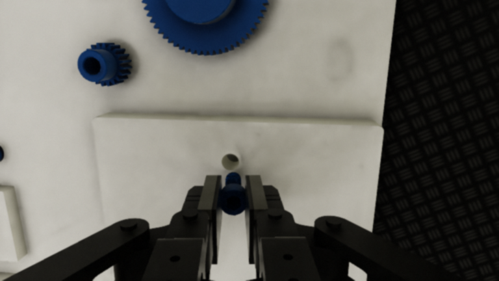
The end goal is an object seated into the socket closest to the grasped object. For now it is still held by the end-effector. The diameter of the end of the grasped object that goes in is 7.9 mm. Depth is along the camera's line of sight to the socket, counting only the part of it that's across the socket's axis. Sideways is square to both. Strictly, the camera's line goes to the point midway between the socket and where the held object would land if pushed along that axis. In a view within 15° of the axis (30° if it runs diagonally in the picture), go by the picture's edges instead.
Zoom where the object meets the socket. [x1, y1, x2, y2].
[180, 120, 280, 220]
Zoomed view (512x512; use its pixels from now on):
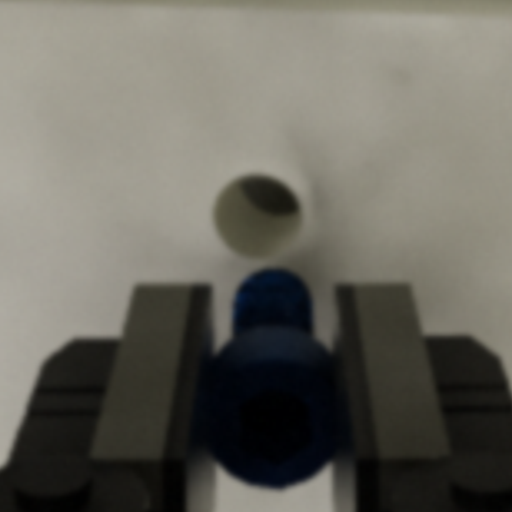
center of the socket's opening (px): (257, 217)
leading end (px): (272, 302)
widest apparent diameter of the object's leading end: 79 px
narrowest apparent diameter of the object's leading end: 73 px
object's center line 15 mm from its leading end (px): (273, 364)
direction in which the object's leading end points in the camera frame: [-0.05, -0.27, 0.96]
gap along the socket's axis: 0.0037 m
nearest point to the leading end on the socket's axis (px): (251, 229)
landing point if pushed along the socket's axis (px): (278, 288)
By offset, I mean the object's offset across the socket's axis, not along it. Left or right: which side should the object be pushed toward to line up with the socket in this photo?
left
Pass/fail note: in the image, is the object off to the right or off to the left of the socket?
Off to the right
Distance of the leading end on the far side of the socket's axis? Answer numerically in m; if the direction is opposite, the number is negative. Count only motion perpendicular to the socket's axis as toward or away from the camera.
+0.0062
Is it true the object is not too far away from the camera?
No
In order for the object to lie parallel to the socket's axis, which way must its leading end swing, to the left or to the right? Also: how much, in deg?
9 degrees right
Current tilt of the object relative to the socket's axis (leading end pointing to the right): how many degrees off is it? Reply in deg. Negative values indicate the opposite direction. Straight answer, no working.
-9
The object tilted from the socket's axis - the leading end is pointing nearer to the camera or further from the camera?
further
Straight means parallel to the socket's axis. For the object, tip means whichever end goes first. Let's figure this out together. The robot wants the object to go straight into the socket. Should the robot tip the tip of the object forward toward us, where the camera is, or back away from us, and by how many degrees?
Forward toward us, 4 degrees.
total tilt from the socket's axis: 10 degrees
